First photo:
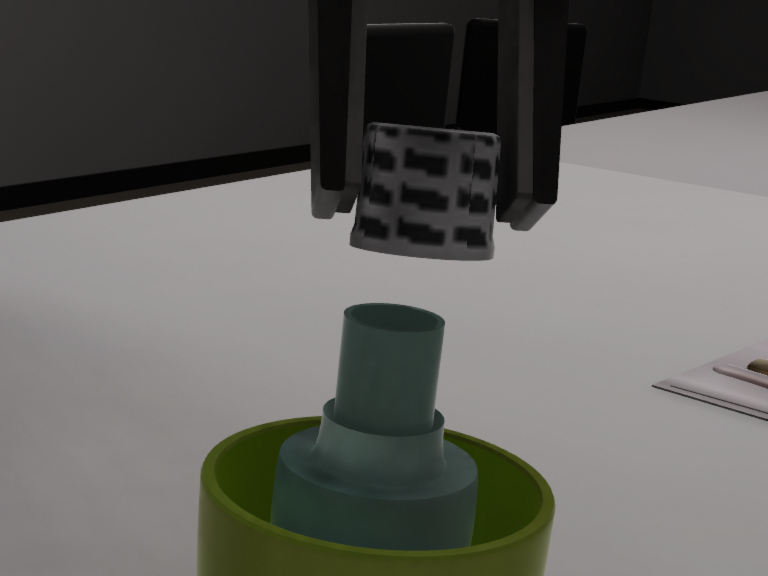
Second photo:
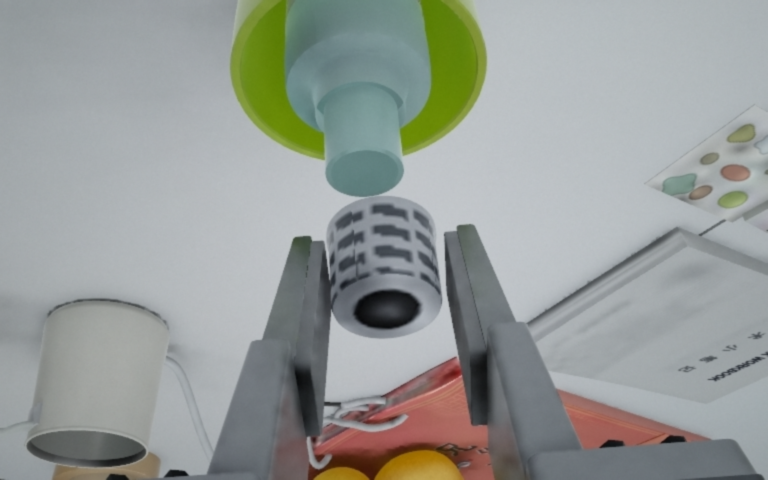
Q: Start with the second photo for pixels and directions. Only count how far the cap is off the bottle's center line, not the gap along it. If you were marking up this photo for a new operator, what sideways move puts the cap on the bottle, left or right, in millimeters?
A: Left, 3 mm
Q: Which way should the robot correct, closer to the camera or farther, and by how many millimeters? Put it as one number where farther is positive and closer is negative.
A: -6 mm
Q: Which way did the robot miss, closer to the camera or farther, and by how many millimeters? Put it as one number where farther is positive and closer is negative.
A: +6 mm
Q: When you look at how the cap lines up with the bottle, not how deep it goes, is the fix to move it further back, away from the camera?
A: No
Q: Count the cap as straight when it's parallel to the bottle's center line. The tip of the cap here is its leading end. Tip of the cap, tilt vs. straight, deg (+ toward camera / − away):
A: -7°
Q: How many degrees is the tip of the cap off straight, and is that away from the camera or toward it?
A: 7°, away from the camera
